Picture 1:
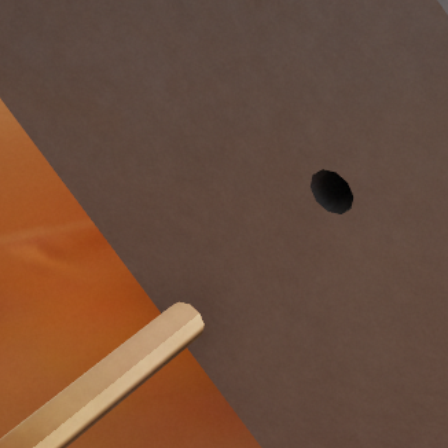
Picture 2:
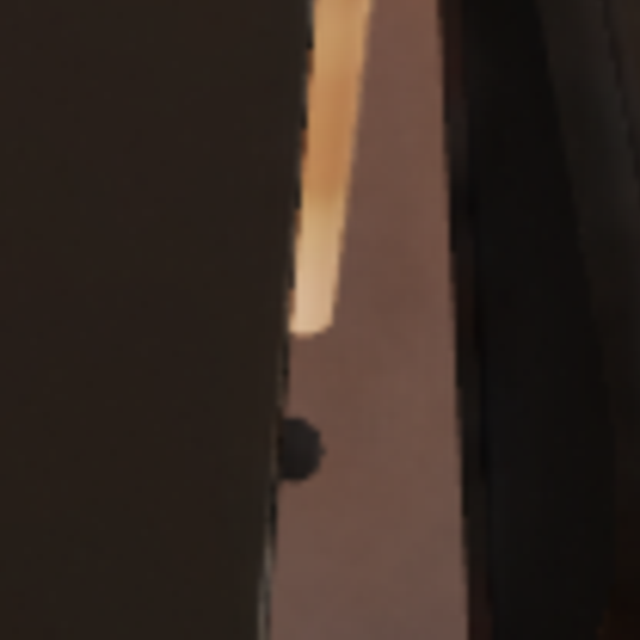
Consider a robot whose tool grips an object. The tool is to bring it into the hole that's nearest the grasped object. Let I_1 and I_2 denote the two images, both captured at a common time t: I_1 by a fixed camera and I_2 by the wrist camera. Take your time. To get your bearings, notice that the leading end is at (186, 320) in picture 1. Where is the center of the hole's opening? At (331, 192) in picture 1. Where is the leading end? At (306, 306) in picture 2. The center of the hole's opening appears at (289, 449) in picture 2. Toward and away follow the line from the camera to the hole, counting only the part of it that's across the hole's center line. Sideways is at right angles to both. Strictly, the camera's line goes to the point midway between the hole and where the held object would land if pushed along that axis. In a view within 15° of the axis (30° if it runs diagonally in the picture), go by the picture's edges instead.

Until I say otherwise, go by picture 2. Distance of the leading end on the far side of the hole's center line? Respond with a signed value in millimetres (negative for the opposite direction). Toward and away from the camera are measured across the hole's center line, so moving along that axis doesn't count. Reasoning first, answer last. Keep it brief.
Picture 2: leading end at (306, 306), hole at (289, 449)
Picture 1: leading end at (186, 320), hole at (331, 192)
Let g be the gap along the axis, d the offset away from picture 2's camera, and s the offset to the right in picture 2
s ≈ 0.1 mm
In picture 2 it looks 9.5 mm out along the axis: 0.36 g + 0.93 d = 9.5
In picture 1 it looks 18.1 mm out along the axis: 0.71 g + 0.54 d + 0.45 s = 18.1
Solving: g = 25.0 mm, d = 0.5 mm
Final answer: 0.5
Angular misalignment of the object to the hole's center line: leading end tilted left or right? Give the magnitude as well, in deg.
1 degree right
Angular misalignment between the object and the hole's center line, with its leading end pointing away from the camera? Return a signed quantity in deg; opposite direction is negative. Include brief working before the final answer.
If it were straight, the object would be seen about 24° from end-on
It's seen about 20° from end-on
Its back end leans 24 - 20 = 4° toward the camera, so its leading end points away from the camera
Final answer: 4
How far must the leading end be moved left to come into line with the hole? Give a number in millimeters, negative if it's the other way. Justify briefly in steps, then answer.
Leading end at (306, 306), hole at (289, 449)
Gap along the axis ≈ 25.0 mm
Pushed straight in, it lands at (290, 444)
Its miss has a component of 0.8 px right
Scale that way ≈ 13.59 px/mm
Offset = 0.8 / 13.59 = 0.1 mm
Final answer: 0.1
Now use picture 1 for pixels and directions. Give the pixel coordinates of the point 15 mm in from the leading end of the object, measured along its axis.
(87, 400)
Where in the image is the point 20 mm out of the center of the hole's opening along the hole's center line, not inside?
(217, 290)
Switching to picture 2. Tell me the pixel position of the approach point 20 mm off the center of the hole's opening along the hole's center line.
(302, 340)
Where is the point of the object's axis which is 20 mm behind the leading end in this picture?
(316, 194)
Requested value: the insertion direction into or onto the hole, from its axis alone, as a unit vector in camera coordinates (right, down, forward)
[-0.01, 0.61, 0.79]
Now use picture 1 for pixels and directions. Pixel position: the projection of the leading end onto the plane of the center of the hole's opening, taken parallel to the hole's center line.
(331, 194)
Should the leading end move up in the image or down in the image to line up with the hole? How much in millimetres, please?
0.2 mm up
